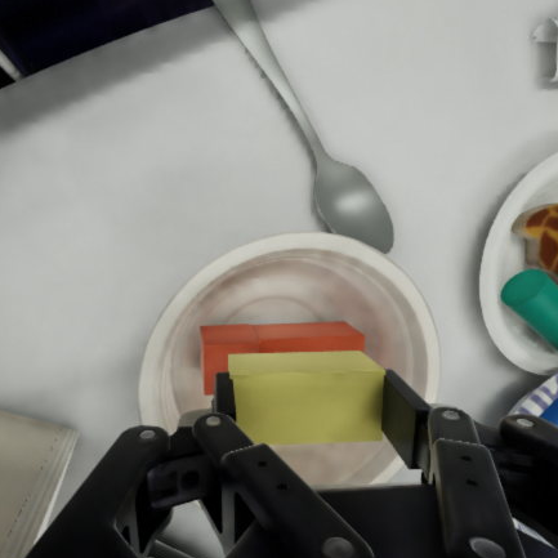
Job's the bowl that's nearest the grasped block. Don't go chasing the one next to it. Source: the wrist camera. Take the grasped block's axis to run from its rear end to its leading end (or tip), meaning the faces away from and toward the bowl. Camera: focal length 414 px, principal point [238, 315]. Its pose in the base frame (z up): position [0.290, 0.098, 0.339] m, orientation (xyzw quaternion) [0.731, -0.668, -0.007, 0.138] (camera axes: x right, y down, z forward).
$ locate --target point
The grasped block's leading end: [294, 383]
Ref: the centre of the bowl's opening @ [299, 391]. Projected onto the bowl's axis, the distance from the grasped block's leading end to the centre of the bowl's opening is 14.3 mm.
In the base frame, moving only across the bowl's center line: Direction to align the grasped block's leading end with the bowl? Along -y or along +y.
-y

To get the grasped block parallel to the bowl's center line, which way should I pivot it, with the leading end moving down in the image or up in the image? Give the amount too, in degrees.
2 deg up

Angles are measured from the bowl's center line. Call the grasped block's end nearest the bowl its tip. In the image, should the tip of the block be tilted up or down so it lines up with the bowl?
up

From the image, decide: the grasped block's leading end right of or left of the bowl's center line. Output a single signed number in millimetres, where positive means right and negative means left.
-7

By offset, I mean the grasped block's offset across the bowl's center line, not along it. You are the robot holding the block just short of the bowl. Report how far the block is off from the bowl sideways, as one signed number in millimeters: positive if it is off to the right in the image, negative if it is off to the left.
-7 mm

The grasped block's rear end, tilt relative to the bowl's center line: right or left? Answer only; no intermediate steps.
left

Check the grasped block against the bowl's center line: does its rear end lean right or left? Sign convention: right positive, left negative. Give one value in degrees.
-7

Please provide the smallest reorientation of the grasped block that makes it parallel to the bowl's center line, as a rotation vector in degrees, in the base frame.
[7, -1, 0]

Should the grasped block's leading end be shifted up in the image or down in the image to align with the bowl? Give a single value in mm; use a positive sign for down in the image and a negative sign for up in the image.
10

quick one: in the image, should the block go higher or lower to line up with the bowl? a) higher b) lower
b

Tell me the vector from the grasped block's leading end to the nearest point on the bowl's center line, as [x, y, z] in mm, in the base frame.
[-9.5, -8.4, 0.0]

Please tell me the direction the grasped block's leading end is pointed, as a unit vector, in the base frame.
[-0.02, -0.13, -0.99]
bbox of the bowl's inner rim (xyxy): [155, 249, 427, 514]
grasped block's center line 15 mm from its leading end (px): [300, 395]
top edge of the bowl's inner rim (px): [303, 248]
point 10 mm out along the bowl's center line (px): [305, 399]
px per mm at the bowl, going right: 2.0
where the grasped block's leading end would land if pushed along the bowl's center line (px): [285, 372]
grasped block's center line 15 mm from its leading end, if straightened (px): [305, 396]
